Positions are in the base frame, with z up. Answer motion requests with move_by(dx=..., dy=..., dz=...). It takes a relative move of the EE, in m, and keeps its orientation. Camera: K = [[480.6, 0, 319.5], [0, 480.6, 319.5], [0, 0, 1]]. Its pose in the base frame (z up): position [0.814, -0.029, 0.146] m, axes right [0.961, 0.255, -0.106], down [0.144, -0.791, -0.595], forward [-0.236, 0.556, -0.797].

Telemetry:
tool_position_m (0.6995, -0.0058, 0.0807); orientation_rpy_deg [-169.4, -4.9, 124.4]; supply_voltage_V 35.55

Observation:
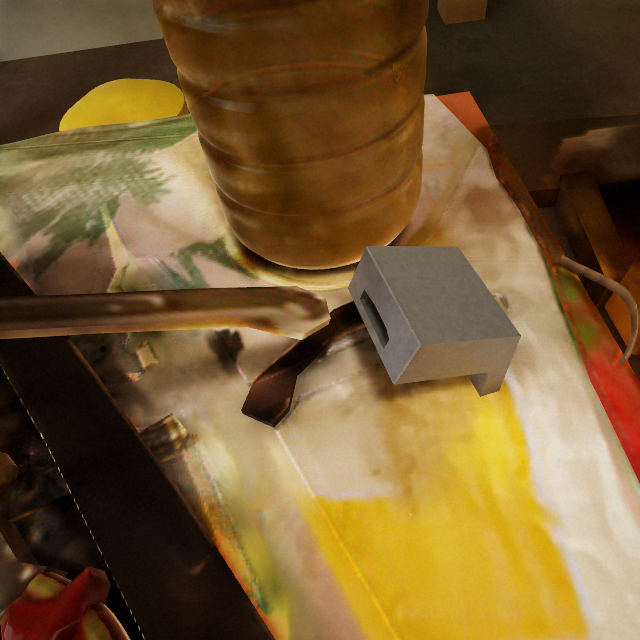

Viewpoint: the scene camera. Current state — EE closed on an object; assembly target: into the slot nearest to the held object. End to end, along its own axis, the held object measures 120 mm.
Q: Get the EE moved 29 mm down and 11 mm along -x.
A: move_by(dx=-0.0110, dy=0.0000, dz=-0.0290)

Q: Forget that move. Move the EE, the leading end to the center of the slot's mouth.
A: move_by(dx=0.0118, dy=0.0048, dz=-0.0070)
